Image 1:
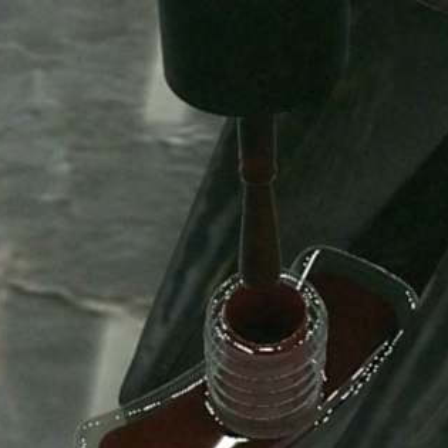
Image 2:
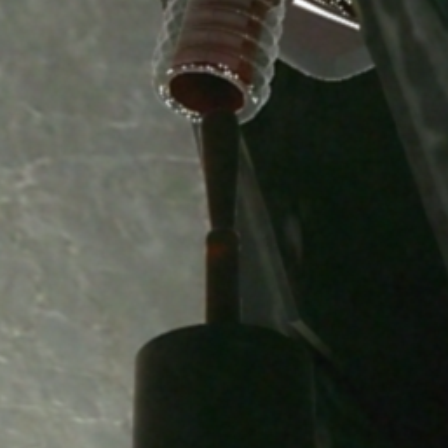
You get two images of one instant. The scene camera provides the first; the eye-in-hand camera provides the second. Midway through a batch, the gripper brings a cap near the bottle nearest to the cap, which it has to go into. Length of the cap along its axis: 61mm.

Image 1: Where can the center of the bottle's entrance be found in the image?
(265, 311)
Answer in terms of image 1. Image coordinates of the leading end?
(261, 282)
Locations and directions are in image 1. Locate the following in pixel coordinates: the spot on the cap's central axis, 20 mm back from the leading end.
(255, 111)
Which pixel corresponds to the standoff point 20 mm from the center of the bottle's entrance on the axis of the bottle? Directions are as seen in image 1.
(271, 182)
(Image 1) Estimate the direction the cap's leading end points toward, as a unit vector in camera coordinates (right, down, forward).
[0.16, 0.61, 0.77]
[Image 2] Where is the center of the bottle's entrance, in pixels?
(206, 94)
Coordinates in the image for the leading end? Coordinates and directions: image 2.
(220, 115)
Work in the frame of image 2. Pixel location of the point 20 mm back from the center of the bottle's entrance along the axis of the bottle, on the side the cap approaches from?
(156, 280)
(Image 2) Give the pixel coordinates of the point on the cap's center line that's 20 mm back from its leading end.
(221, 308)
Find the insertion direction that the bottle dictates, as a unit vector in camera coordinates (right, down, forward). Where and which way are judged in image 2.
[0.24, -0.76, 0.60]
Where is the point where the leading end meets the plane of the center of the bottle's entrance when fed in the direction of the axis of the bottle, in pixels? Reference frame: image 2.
(224, 96)
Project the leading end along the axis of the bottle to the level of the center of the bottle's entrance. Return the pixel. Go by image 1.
(260, 295)
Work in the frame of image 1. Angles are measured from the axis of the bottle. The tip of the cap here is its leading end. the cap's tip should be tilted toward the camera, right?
no
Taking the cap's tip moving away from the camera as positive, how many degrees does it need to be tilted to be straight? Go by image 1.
12°
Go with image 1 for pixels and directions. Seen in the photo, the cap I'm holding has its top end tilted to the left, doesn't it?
Yes
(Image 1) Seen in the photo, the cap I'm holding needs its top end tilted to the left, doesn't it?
No
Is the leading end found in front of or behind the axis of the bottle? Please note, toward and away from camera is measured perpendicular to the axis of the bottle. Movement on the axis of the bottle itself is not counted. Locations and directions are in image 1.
Behind
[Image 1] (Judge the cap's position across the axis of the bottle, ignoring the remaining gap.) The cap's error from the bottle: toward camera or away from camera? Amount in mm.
Away from camera, 2 mm.
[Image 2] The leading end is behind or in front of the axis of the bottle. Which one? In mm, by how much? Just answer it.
1 mm in front
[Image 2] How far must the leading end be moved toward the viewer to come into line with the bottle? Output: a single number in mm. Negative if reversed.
-1
